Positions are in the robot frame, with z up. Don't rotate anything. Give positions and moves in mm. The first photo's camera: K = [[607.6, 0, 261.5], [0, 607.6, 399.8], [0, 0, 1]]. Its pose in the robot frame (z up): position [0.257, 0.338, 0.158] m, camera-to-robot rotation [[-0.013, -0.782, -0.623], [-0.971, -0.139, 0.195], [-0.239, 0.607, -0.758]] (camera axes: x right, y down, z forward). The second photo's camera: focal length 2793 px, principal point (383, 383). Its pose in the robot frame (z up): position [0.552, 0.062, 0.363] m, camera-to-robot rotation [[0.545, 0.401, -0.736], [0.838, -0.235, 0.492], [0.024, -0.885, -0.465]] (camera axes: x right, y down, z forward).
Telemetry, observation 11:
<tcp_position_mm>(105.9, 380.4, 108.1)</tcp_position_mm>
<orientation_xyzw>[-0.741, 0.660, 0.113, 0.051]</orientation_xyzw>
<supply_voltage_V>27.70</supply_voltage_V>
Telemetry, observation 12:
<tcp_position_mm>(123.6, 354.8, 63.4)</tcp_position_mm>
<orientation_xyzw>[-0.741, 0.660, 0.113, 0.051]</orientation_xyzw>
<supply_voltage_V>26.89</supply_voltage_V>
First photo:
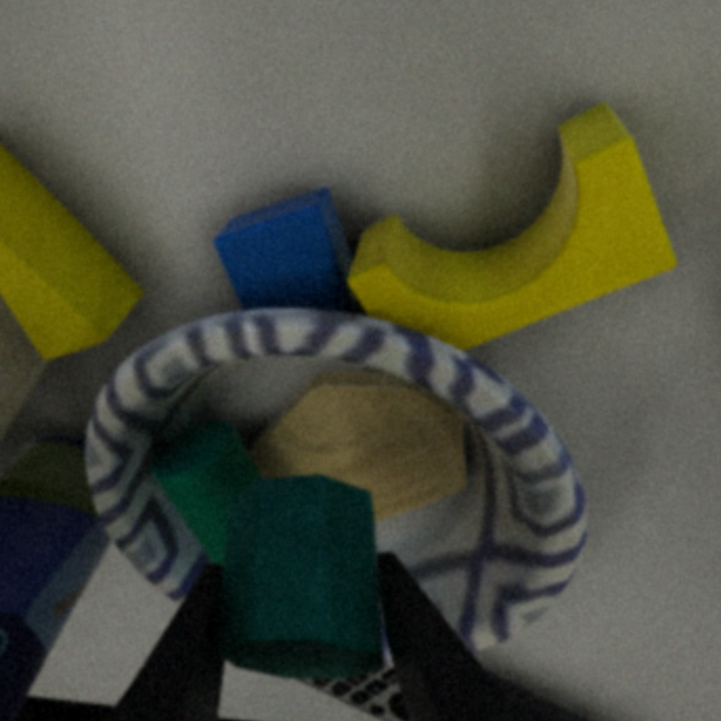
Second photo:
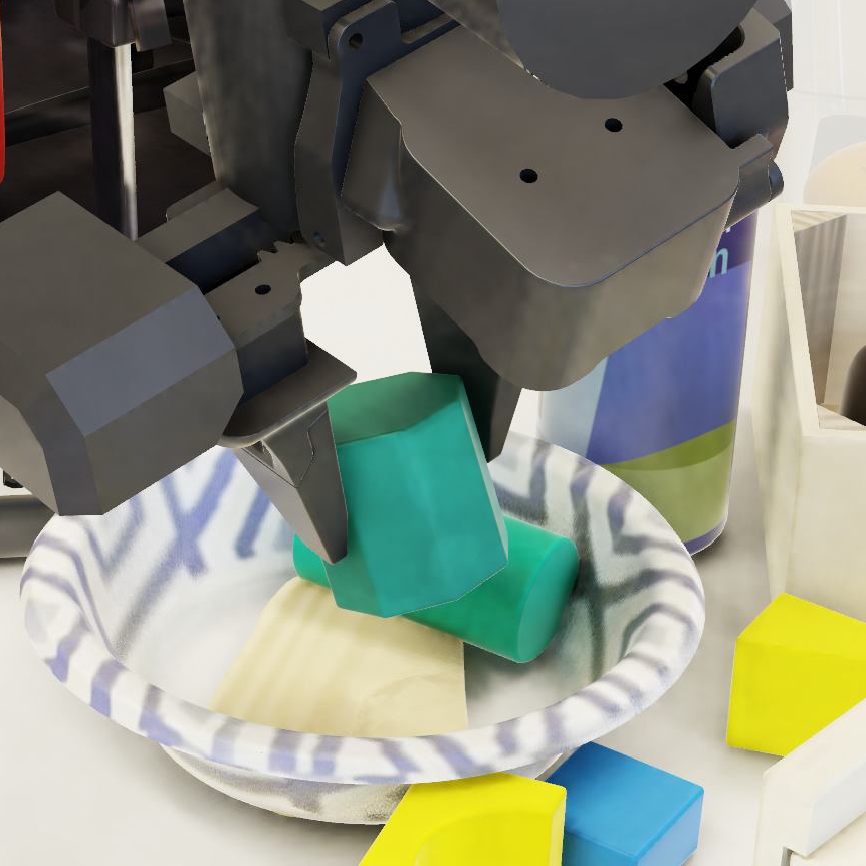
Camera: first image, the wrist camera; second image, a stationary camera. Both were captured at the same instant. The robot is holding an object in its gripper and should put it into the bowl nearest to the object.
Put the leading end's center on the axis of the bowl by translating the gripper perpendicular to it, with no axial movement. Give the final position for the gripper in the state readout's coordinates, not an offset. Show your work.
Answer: Now at (123.6, 354.8, 63.4)
Move by (-21.1, -0.7, 0.0)
x: 123.6 - 21.1 = 102.5
y: 354.8 - 0.7 = 354.1
z: 63.4 + 0.0 = 63.4
=> (102.5, 354.1, 63.4)

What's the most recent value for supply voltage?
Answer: 26.89 V

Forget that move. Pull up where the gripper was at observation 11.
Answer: (105.9, 380.4, 108.1)
